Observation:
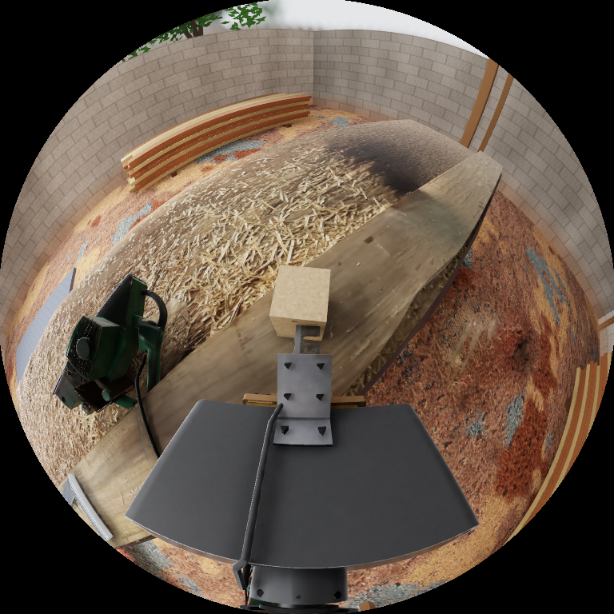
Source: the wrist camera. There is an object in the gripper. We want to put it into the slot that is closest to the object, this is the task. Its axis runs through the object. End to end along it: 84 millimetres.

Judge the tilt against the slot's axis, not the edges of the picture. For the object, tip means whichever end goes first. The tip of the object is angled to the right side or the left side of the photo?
It is angled to the left side.
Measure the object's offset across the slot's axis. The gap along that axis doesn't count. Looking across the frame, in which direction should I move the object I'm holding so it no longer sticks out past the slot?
To the left.
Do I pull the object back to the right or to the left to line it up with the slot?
left
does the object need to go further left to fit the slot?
yes
